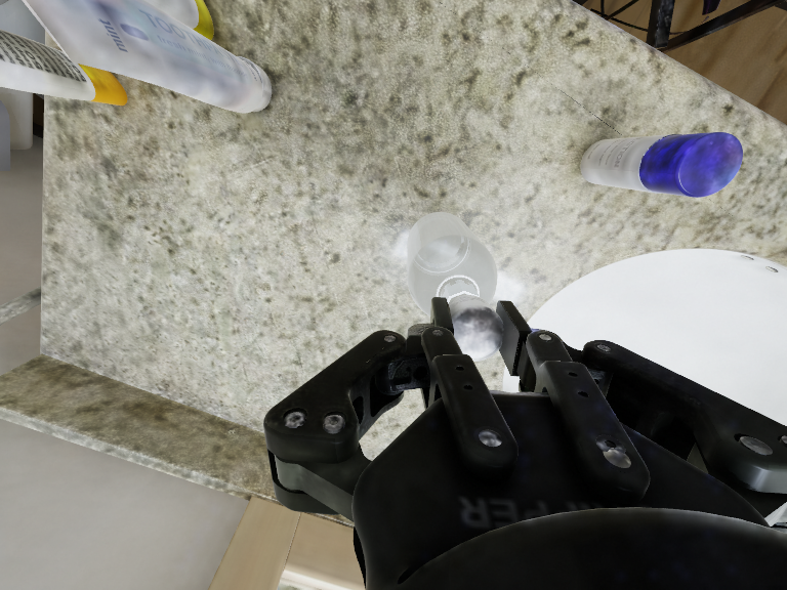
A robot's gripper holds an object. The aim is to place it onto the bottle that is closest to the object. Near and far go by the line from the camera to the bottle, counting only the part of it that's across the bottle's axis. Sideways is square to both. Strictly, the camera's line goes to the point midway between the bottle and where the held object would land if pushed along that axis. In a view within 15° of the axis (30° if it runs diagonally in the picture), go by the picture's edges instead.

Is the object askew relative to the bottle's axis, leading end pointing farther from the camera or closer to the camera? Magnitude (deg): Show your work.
If it were straight, the object would be seen about 28° from end-on
It's seen about 20° from end-on
Its rear end leans 28 - 20 = 8° closer to the camera, so its leading end points farther from the camera
Final answer: farther, 8 degrees

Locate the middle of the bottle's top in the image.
[463, 309]

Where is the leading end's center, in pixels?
[467, 320]

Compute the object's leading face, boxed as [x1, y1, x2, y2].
[440, 295, 494, 345]

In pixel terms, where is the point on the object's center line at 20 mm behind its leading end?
[474, 334]

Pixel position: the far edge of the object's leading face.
[476, 344]

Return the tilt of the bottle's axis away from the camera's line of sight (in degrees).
26 degrees

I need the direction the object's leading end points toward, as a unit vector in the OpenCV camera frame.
[0.06, -0.24, 0.97]

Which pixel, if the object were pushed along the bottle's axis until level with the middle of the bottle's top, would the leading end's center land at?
[463, 309]

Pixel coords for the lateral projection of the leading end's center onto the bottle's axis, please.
[467, 320]
